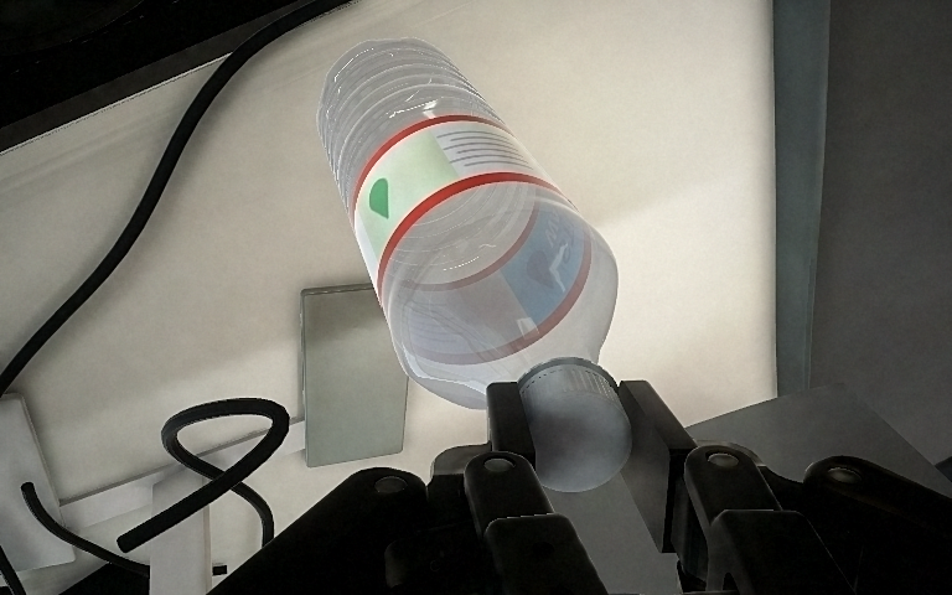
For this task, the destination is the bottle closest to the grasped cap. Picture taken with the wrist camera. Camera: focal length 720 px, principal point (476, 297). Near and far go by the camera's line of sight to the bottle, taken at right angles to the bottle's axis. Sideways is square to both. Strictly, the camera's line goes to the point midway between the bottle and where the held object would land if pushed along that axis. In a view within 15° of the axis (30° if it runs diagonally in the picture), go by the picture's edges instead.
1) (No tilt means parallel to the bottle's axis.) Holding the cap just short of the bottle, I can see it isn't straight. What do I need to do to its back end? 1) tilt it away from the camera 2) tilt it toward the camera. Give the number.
1
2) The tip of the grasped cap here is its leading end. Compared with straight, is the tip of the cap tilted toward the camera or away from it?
The tip is tilted 22° away from the camera.
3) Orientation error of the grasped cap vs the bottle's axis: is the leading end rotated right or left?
right
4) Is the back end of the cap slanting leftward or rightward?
It slants leftward.
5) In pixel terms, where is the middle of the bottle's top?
(554, 392)
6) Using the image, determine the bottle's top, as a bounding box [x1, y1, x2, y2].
[509, 355, 598, 426]
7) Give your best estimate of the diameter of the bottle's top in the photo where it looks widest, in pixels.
97 px
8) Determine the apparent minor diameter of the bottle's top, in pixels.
61 px
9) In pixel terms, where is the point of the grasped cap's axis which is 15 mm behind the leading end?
(574, 442)
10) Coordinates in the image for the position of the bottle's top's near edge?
(537, 363)
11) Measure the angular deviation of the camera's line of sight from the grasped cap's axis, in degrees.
31 degrees
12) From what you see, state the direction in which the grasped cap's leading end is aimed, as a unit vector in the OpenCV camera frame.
[-0.04, -0.36, 0.93]
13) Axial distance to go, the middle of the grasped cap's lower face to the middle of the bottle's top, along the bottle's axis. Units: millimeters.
6 mm
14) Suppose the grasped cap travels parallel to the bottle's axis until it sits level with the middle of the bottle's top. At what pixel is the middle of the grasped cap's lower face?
(554, 391)
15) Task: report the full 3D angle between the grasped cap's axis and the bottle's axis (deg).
23 degrees
